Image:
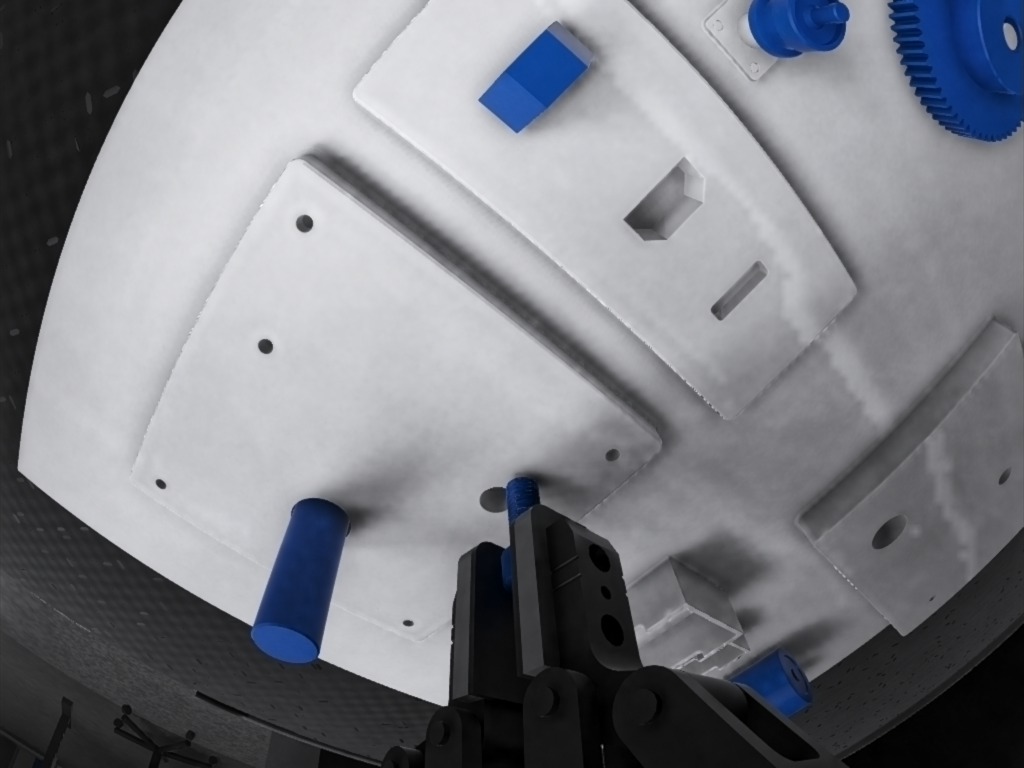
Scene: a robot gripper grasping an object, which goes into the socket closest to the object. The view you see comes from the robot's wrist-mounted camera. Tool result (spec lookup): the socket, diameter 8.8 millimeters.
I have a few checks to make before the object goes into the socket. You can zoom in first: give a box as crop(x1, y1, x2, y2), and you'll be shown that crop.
crop(470, 400, 600, 530)
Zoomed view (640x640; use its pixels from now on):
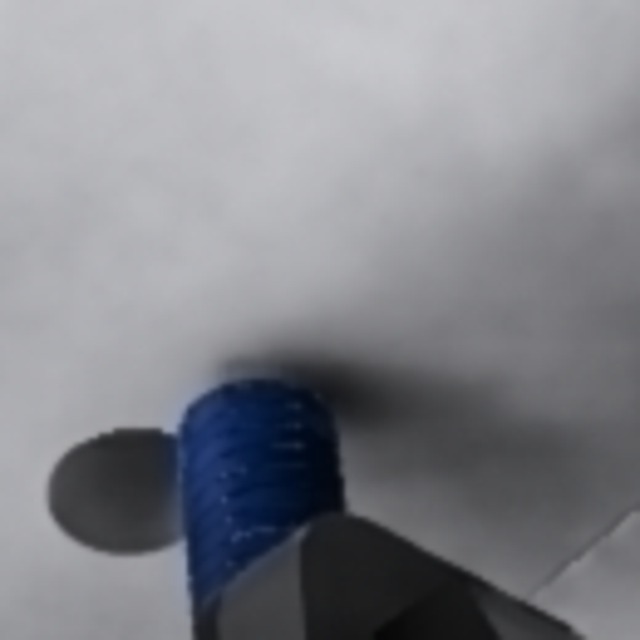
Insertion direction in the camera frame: [-0.07, -0.48, 0.88]
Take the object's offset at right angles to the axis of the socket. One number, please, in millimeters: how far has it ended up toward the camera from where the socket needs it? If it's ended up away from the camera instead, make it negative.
+5.3 mm
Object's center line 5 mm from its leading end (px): (263, 501)
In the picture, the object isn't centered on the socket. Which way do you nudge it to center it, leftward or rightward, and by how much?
Leftward, 6.7 mm
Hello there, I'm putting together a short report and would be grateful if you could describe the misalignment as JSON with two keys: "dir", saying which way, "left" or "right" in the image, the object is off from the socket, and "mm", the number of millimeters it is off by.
{"dir": "right", "mm": 6.7}
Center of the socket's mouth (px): (133, 494)
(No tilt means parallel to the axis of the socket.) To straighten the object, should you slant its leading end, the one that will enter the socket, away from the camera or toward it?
away
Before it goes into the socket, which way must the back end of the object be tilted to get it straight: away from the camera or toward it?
The back end must be tilted 11.3° toward the camera.
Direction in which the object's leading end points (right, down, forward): [-0.07, -0.64, 0.77]
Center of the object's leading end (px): (255, 424)
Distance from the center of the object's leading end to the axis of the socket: 8.6 mm
